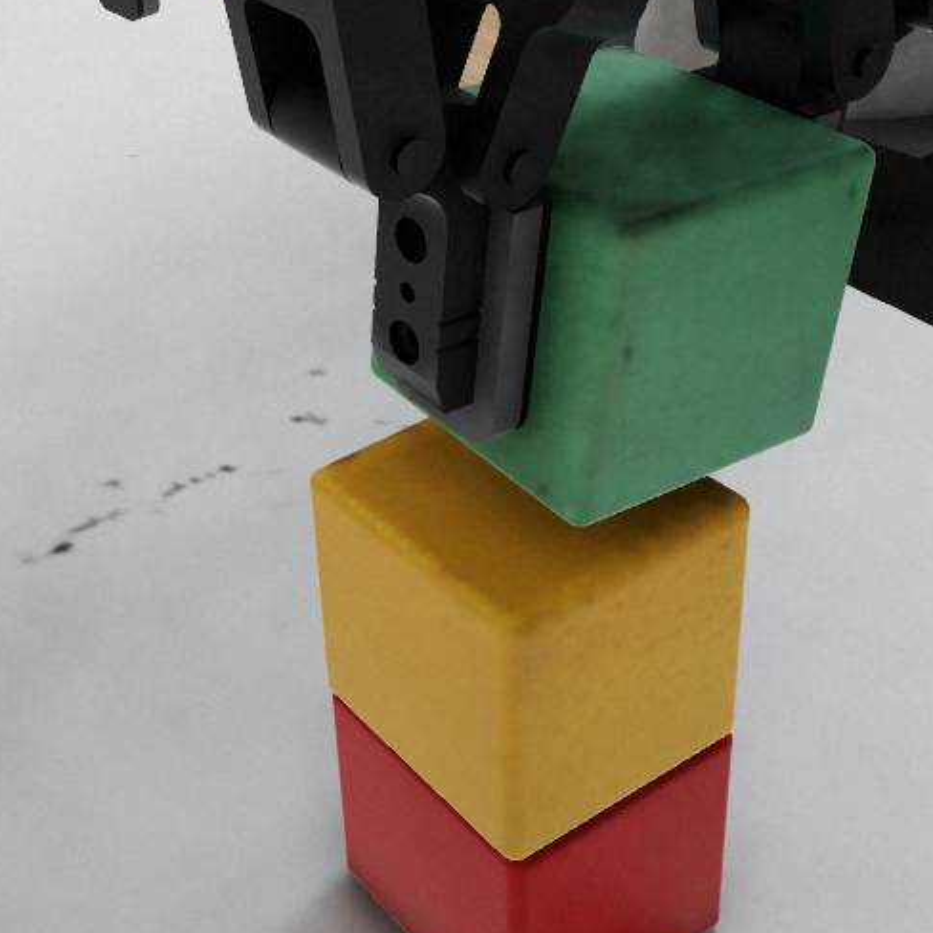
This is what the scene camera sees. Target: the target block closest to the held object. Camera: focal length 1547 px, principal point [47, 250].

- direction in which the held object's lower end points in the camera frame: [0.04, 0.88, 0.48]
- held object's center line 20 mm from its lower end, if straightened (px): [582, 293]
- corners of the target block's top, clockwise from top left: [305, 468], [528, 364], [755, 496], [509, 630]
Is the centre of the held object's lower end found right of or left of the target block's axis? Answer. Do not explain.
right
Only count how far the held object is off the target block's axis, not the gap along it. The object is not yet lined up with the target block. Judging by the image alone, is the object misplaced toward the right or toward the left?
Toward the right
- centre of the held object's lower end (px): [581, 404]
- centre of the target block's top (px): [520, 482]
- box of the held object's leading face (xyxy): [365, 299, 815, 537]
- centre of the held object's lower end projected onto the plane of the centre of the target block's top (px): [580, 442]
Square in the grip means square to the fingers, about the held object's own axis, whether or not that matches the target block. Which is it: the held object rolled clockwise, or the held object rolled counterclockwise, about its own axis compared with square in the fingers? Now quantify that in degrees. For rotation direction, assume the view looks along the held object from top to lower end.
clockwise, 1°
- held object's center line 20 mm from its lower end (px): [597, 293]
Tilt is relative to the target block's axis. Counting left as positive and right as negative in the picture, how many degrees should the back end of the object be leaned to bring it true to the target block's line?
6°
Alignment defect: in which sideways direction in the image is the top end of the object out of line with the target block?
Right
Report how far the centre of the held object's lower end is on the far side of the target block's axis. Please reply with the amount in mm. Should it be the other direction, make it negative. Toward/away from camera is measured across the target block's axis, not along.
11.1
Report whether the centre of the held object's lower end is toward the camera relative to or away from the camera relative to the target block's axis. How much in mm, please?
away, 11.1 mm
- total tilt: 6°
